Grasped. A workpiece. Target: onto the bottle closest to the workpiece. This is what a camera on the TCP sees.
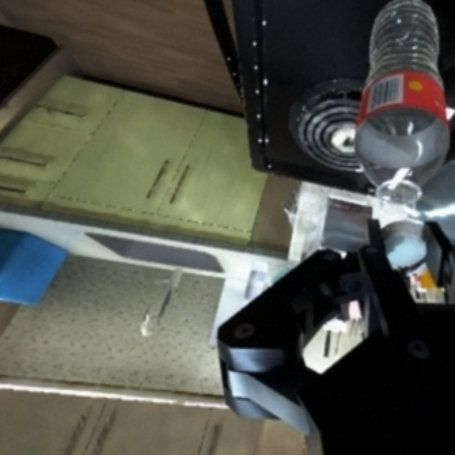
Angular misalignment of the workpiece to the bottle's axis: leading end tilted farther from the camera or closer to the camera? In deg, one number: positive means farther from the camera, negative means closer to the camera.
21
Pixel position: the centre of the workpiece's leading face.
(400, 237)
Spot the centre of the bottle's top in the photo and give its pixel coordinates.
(397, 207)
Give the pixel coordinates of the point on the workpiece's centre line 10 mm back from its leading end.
(402, 250)
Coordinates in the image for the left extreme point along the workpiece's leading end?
(376, 238)
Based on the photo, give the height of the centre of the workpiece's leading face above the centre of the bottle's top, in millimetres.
18.7 mm
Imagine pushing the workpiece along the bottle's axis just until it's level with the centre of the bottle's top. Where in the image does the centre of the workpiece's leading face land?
(400, 209)
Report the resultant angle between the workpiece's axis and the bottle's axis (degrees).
22°
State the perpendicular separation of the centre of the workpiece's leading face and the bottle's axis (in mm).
3.0 mm
